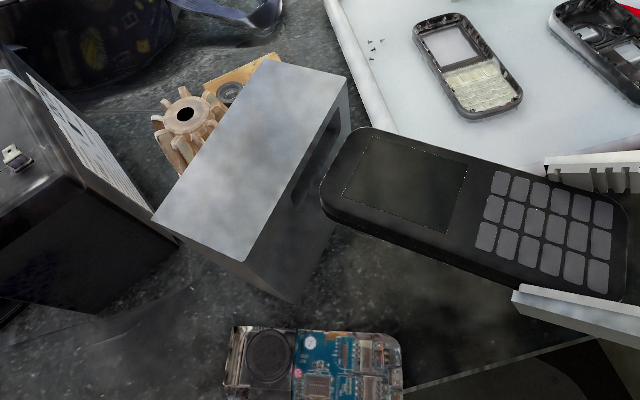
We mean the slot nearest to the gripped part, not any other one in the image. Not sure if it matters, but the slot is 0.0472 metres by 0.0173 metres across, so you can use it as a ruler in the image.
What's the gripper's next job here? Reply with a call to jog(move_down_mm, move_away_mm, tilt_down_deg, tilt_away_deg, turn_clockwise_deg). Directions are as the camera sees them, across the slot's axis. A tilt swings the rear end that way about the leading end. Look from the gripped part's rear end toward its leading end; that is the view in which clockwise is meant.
jog(-1.1, -2.9, 0, 0, -7)
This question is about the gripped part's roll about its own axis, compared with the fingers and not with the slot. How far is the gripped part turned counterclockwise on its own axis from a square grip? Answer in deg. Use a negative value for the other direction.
-7
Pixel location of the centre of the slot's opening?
(318, 158)
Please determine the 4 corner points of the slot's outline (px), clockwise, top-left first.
(338, 104), (342, 129), (297, 213), (288, 195)
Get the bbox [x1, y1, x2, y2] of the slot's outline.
[288, 104, 342, 213]
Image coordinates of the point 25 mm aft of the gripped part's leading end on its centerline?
(390, 185)
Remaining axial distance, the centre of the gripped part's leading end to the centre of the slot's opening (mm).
7.3 mm
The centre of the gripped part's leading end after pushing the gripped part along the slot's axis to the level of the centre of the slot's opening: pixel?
(319, 161)
